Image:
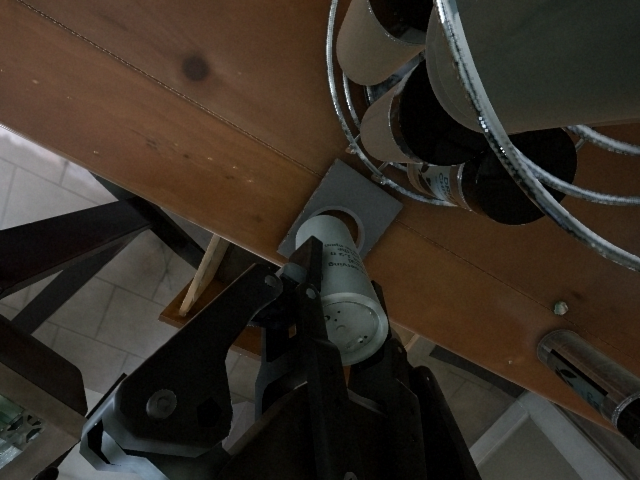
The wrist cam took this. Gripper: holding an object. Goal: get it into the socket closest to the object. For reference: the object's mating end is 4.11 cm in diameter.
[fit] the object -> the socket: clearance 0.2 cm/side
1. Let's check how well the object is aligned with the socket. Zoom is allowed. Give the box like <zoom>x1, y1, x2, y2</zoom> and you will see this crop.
<zoom>220, 150, 420, 350</zoom>
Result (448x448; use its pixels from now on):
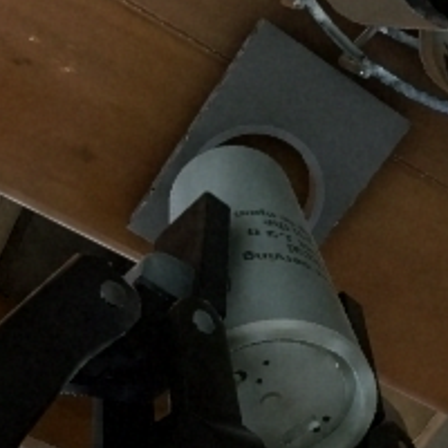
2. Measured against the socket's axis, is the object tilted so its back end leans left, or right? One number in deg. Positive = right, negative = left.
0
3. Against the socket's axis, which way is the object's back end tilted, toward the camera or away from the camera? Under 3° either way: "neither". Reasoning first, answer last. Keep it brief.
If it were straight, the object would be seen about 18° from end-on
It's seen about 27° from end-on
Its back end leans 27 - 18 = 9° away from the camera, so its leading end points toward the camera
Answer: Away
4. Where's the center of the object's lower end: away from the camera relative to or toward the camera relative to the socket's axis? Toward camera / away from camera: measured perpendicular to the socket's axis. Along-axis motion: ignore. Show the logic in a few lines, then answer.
Leading end at (231, 201), socket at (253, 194)
Gap along the axis ≈ 15.1 mm
Pushed straight in, it lands at (228, 188)
Its miss has a component of 12.1 px toward the camera
Scale that way ≈ 2.65 px/mm
Offset = 12.1 / 2.65 = 4.6 mm
Answer: Toward
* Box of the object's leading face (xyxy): [170, 144, 290, 253]
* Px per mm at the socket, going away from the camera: 2.6
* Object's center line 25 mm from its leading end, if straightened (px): (235, 226)
